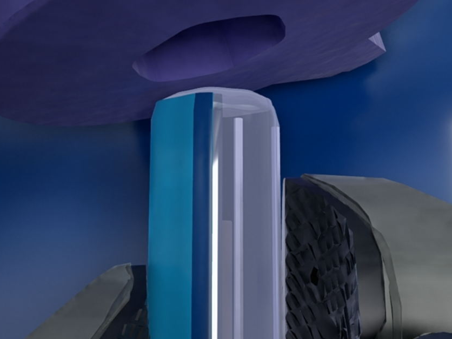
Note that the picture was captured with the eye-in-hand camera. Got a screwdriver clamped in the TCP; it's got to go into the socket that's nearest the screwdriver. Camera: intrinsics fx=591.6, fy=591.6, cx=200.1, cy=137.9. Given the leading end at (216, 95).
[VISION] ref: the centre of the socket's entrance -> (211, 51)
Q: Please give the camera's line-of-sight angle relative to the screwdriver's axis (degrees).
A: 76.9°
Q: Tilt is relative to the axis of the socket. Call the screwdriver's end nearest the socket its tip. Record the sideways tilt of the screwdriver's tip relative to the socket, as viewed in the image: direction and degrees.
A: Right, 16.1°
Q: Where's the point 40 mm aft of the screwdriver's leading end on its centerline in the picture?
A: (215, 329)
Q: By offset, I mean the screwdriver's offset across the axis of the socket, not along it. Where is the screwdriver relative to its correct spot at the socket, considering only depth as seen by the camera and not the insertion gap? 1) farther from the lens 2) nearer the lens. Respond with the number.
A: 1
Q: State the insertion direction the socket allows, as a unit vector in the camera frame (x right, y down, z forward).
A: [-0.27, -0.95, 0.18]
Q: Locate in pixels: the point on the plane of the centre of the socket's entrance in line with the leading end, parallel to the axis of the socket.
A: (211, 78)
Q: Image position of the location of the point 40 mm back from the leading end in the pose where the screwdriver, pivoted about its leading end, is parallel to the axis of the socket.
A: (282, 321)
